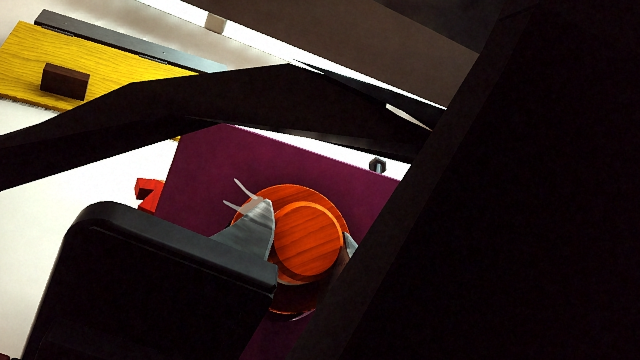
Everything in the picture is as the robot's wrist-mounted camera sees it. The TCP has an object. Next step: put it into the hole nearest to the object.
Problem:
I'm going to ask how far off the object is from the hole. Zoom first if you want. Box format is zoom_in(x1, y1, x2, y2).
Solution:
zoom_in(230, 140, 450, 360)
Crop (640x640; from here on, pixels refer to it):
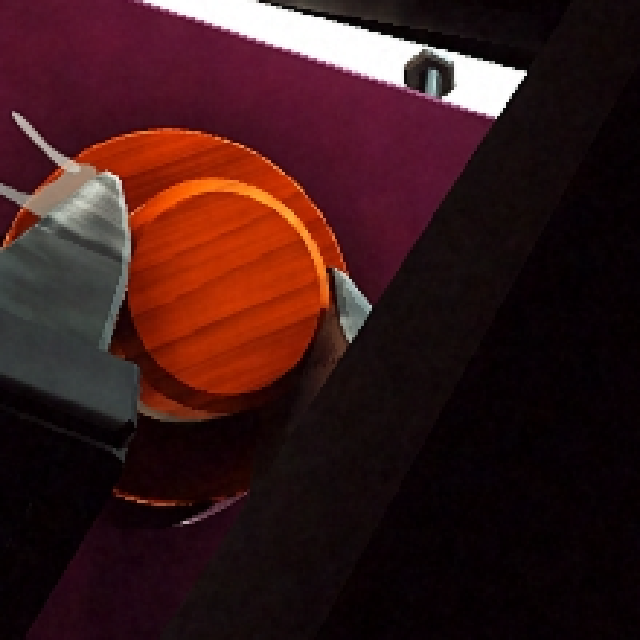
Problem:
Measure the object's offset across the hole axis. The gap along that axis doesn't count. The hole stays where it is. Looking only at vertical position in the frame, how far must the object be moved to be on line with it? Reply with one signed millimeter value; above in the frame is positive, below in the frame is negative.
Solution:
-1.3 mm
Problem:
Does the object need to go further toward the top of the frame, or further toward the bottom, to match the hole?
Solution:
Further toward the bottom
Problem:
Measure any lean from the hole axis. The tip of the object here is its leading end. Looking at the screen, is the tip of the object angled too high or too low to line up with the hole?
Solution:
Too high
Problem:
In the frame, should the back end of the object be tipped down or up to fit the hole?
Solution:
up
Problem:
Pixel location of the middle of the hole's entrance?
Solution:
(142, 344)
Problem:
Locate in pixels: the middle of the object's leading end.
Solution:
(172, 315)
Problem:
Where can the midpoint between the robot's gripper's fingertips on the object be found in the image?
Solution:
(207, 262)
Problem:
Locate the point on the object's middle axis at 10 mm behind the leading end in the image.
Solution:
(204, 300)
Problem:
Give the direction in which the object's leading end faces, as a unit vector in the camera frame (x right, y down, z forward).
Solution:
[-0.34, 0.25, 0.91]
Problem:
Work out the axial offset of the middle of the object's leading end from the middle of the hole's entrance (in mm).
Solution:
10.1 mm
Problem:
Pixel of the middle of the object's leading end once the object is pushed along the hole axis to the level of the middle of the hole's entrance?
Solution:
(149, 332)
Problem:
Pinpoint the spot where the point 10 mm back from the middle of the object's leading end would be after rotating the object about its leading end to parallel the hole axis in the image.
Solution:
(198, 297)
